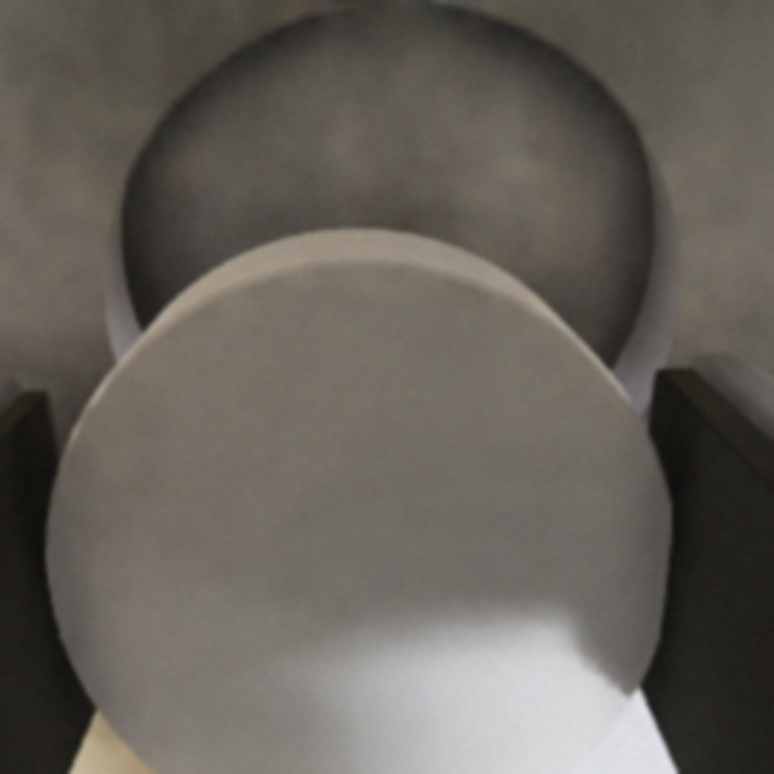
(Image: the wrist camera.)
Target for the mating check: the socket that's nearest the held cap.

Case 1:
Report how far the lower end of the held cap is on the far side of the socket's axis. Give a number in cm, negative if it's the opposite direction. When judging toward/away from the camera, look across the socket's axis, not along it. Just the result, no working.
1.3
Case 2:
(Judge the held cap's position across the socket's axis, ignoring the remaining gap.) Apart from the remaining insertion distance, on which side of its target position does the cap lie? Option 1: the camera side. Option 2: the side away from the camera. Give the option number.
2
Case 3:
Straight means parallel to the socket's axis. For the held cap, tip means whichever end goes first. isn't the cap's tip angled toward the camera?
no
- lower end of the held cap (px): [362, 519]
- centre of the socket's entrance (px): [396, 336]
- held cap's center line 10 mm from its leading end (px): [364, 557]
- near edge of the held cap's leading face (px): [340, 228]
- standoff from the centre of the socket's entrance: 1.0 cm
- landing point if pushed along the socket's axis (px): [360, 458]
